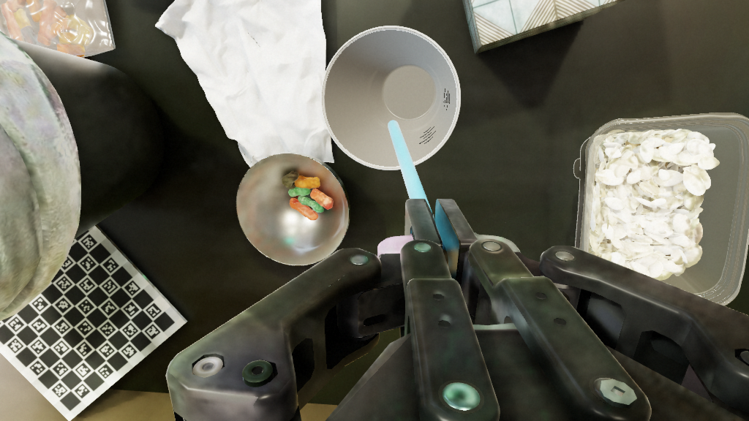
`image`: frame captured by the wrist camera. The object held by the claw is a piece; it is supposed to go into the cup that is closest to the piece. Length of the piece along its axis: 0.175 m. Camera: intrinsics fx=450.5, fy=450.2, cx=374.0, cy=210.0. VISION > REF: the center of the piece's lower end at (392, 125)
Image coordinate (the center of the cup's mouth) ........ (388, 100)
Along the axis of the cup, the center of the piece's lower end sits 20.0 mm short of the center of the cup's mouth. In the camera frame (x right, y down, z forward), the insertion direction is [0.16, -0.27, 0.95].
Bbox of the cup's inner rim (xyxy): [323, 29, 457, 167]
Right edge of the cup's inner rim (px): (457, 101)
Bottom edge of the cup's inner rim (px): (388, 167)
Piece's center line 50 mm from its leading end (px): (401, 149)
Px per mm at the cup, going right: 1.4
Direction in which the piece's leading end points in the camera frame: [-0.06, -0.45, 0.89]
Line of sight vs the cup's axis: 8°
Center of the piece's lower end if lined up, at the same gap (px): (384, 102)
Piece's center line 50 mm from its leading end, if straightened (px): (382, 133)
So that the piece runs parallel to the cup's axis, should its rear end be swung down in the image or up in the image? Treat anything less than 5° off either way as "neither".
Up
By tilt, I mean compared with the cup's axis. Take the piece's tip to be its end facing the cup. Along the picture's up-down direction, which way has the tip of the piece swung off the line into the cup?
Upward
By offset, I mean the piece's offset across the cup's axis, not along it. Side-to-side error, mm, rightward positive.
5.4 mm
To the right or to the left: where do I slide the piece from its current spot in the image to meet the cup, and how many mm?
To the left, 5.4 mm
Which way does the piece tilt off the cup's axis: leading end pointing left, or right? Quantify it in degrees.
Left, 12°
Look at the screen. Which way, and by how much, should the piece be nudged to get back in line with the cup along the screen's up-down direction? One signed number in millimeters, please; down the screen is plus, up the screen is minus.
-14.5 mm
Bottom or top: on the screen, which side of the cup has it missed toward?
bottom
